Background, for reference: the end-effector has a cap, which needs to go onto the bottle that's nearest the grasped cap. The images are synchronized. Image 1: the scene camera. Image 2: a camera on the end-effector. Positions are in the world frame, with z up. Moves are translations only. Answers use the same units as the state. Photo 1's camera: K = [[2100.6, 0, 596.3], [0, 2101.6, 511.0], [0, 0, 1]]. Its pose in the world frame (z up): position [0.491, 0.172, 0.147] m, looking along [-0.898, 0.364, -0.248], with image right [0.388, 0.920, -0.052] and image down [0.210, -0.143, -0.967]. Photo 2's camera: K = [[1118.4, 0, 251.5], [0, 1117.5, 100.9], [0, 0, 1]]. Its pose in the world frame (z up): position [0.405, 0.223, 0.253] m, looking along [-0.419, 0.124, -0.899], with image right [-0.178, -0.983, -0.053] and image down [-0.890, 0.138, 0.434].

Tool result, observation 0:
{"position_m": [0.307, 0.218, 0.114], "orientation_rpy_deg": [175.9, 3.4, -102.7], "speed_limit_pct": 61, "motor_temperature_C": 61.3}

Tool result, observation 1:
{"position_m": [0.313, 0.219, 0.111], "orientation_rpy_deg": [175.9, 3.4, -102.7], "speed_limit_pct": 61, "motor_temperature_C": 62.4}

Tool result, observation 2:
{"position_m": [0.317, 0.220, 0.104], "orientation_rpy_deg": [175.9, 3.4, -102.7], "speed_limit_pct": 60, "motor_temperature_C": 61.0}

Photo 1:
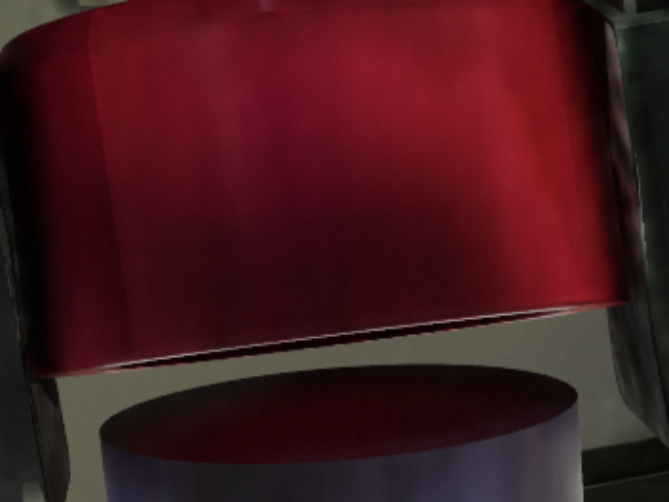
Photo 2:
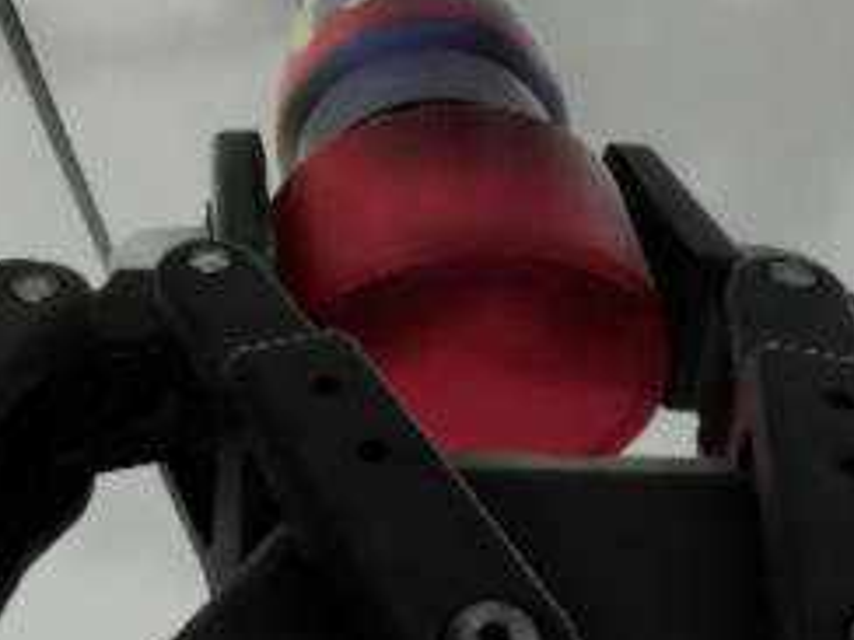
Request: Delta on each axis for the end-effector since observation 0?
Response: [0.010, 0.002, -0.010]
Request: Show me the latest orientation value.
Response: [175.9, 3.4, -102.7]
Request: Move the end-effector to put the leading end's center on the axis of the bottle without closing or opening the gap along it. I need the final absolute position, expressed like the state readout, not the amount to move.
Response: [0.317, 0.220, 0.104]
